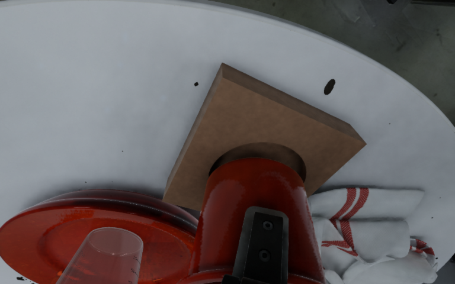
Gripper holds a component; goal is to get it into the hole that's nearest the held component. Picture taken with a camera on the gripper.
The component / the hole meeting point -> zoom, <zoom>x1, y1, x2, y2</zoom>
<zoom>140, 60, 350, 270</zoom>
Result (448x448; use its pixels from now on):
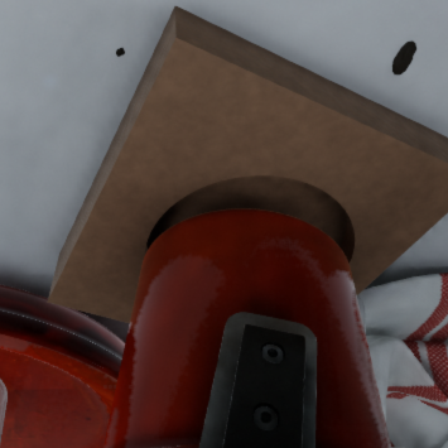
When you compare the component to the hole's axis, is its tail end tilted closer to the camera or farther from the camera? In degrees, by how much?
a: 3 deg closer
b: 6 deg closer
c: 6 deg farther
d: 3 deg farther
d
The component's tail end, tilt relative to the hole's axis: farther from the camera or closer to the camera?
Farther
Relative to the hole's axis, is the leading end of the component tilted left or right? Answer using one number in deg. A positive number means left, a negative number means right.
-7
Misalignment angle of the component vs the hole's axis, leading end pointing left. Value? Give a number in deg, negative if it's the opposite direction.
-7
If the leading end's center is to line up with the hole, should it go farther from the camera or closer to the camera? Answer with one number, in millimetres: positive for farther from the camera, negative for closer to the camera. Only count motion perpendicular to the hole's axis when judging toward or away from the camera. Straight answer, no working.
-1
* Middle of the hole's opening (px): [249, 257]
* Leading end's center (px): [243, 274]
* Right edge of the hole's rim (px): [354, 242]
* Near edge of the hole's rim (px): [236, 177]
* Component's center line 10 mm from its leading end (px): [243, 296]
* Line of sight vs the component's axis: 53 deg
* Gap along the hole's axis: 7 mm
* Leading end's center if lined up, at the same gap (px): [251, 271]
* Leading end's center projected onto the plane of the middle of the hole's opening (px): [241, 260]
